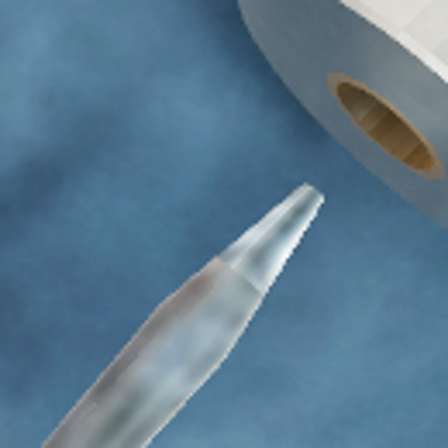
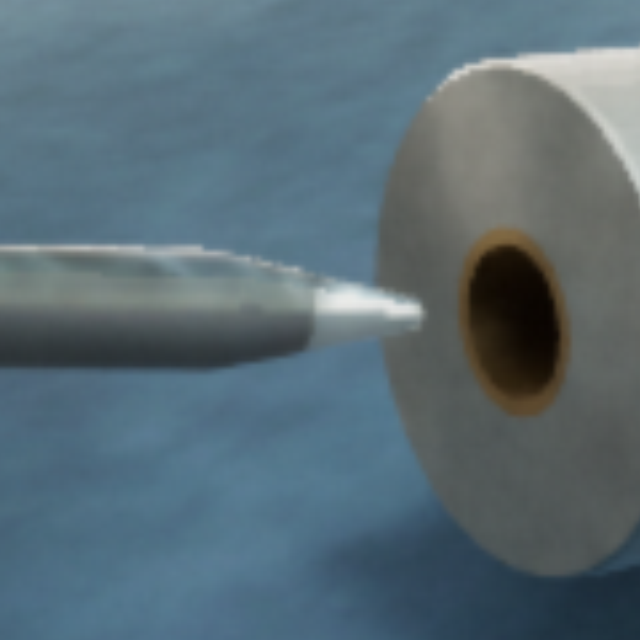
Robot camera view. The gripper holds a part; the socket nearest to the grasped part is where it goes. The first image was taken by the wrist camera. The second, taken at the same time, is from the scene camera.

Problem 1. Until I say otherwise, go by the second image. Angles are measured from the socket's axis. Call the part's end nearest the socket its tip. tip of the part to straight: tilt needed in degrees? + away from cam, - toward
-5°

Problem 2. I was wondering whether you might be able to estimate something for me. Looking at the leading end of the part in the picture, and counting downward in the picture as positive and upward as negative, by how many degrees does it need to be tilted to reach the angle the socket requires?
-8°

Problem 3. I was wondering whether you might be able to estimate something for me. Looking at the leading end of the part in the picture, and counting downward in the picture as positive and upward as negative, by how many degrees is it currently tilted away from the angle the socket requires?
+8°

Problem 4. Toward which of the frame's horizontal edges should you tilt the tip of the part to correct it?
Toward the top edge

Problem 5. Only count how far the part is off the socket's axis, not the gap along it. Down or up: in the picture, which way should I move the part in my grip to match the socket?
down
